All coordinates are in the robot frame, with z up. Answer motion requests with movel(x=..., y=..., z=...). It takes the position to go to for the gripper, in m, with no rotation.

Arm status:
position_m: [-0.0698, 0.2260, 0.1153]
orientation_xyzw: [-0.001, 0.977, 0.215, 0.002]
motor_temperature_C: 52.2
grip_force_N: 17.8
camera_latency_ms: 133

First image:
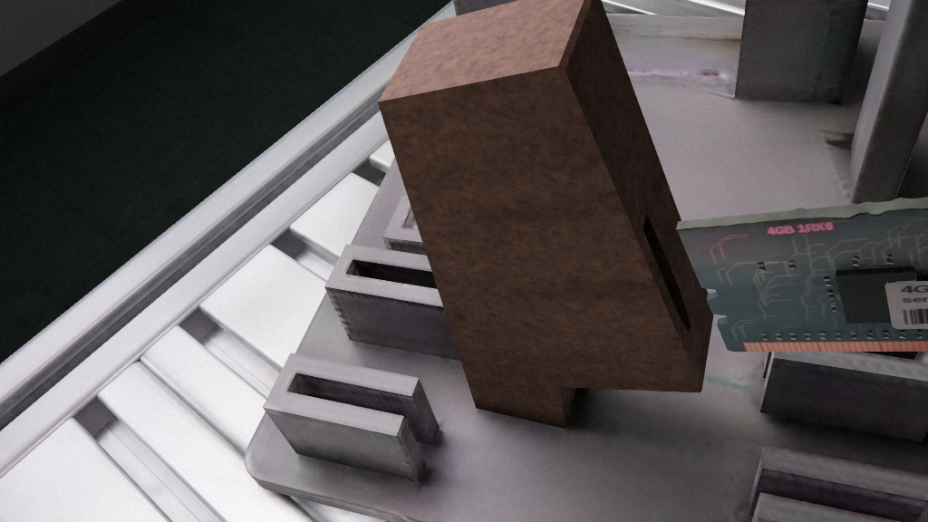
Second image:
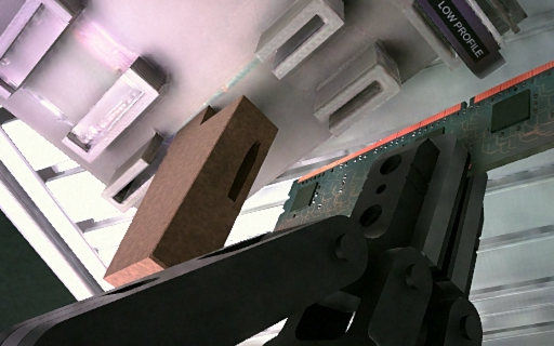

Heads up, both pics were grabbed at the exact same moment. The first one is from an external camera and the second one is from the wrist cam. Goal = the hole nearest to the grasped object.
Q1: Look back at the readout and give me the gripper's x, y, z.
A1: [-0.0698, 0.2260, 0.1153]
